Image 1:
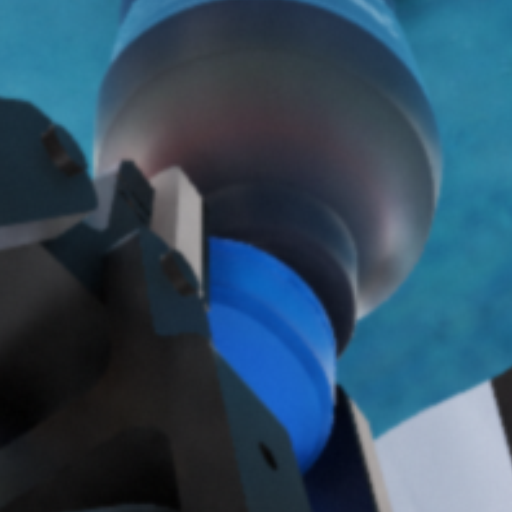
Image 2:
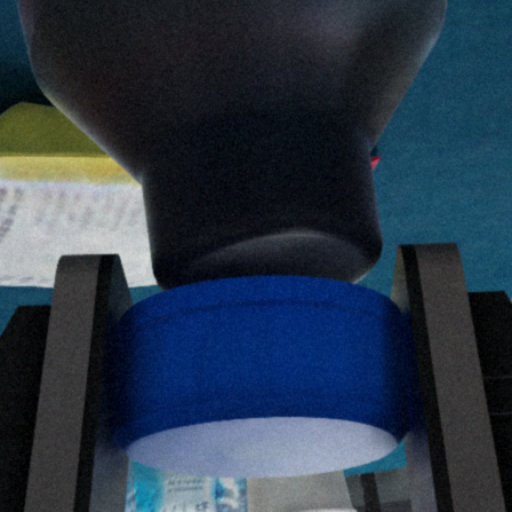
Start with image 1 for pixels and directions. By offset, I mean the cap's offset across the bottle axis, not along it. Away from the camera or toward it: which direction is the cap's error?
Away from the camera.
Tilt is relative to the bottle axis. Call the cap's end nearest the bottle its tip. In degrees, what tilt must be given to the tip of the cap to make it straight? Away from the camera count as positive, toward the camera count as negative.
-5°
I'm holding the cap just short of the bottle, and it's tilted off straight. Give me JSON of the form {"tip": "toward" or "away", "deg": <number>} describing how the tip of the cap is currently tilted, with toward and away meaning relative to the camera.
{"tip": "away", "deg": 5}
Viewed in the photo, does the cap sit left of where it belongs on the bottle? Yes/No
Yes
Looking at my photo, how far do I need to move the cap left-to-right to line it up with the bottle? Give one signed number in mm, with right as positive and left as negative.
+6.1 mm
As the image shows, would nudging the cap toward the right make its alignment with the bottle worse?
No
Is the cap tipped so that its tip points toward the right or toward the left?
Its tip points toward the right.
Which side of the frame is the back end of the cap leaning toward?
Left
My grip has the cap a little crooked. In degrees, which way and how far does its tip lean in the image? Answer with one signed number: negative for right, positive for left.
-3°
